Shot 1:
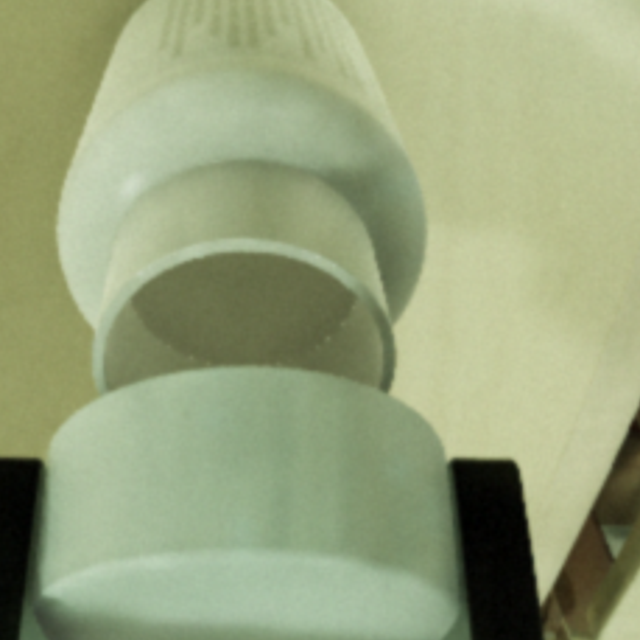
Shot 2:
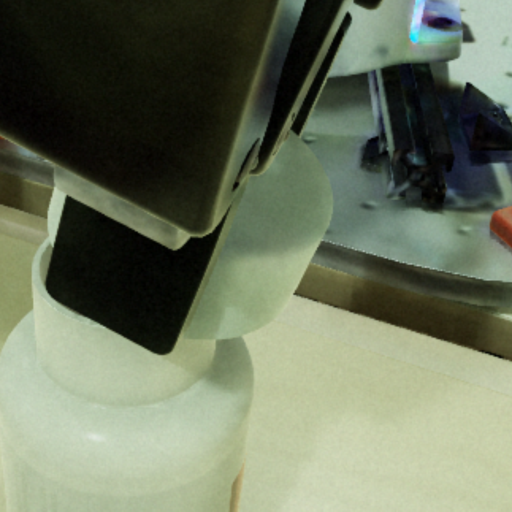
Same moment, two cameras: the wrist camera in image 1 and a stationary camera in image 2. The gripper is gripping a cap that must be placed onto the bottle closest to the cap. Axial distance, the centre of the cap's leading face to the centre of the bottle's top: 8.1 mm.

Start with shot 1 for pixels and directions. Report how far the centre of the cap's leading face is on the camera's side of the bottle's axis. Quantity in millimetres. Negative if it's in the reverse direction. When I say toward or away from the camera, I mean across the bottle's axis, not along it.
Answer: -9
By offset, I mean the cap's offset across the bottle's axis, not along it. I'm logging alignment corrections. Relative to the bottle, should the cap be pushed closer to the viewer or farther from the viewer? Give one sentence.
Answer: It should be pushed closer to the viewer.
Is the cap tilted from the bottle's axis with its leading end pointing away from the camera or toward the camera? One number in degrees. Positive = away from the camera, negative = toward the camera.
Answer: -15
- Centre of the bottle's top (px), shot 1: (244, 372)
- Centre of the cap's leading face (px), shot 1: (246, 480)
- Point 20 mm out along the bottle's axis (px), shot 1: (244, 510)
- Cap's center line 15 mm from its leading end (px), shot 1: (245, 609)
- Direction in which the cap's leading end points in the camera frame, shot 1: [0.05, -0.86, 0.52]
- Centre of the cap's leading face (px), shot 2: (174, 240)
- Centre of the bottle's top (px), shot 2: (126, 264)
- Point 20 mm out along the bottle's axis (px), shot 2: (127, 170)
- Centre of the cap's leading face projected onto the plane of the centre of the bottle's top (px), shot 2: (172, 276)
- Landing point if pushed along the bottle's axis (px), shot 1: (246, 430)
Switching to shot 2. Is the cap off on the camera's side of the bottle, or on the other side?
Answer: the camera's side
